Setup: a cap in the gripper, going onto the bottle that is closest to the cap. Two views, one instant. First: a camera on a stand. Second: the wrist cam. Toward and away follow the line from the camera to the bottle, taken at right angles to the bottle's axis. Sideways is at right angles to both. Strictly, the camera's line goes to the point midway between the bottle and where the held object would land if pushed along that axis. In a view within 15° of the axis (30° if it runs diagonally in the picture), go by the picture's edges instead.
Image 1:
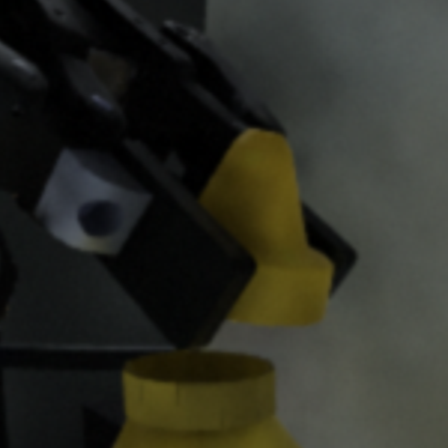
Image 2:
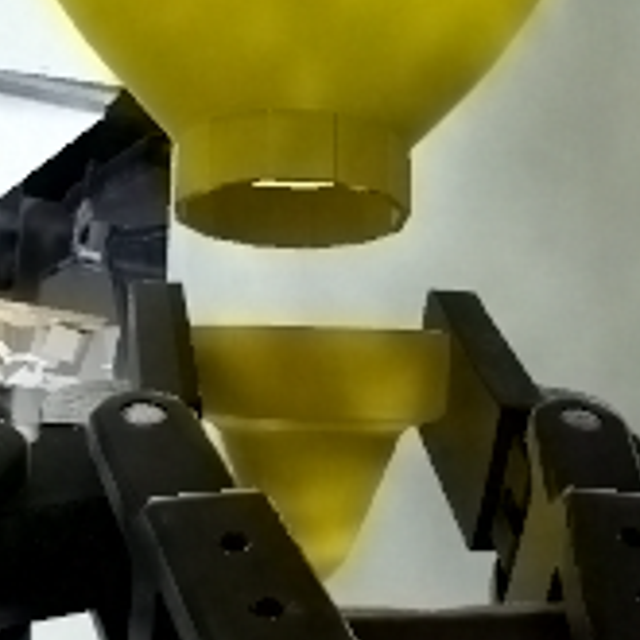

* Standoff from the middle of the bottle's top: 14 mm
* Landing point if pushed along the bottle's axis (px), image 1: [236, 365]
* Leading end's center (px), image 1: [234, 299]
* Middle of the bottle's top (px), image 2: [291, 217]
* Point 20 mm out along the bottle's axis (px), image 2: [288, 361]
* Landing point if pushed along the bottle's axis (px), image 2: [313, 233]
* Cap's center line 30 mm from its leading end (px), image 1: [261, 156]
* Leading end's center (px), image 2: [312, 329]
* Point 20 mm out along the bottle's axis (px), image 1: [196, 270]

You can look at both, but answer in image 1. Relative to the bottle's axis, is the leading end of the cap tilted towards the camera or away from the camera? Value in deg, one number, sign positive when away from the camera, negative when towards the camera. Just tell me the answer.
5

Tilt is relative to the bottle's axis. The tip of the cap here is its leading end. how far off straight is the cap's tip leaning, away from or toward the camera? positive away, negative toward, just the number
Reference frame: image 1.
+5°

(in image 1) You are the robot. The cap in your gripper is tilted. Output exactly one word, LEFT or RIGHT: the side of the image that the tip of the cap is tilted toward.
LEFT
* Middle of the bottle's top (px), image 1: [198, 365]

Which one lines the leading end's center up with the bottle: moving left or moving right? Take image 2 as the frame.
Left

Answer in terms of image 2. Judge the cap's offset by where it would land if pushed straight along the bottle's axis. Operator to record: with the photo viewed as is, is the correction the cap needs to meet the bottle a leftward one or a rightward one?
Leftward
